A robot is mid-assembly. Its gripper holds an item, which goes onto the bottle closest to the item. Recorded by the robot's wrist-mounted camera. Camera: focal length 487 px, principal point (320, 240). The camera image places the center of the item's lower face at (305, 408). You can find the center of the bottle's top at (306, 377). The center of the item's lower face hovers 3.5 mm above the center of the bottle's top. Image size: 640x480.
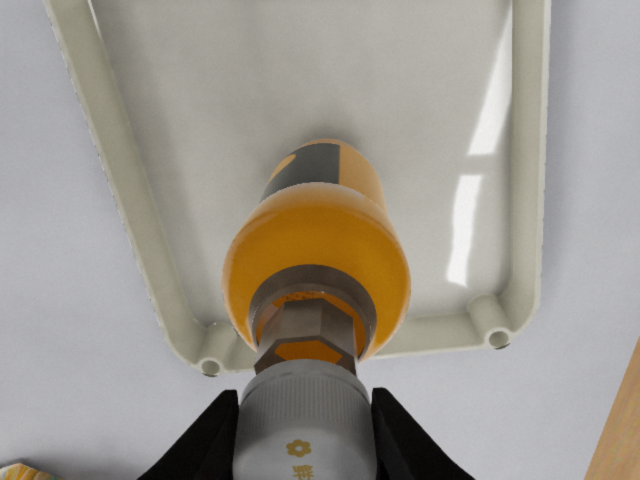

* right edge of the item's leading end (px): (369, 410)
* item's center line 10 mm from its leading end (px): (305, 443)
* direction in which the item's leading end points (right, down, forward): [-0.02, -0.47, 0.88]
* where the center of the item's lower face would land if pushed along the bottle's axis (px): (306, 397)

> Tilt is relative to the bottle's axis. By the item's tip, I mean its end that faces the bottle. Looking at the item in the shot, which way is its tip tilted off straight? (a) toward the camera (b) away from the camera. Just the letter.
a

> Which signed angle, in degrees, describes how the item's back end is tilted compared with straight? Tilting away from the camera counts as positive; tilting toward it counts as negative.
+2°

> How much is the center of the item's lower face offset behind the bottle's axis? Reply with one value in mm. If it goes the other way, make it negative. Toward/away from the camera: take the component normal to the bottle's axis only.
6.2

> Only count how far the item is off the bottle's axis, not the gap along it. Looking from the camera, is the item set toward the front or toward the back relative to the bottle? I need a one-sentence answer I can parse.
It is set toward the back.
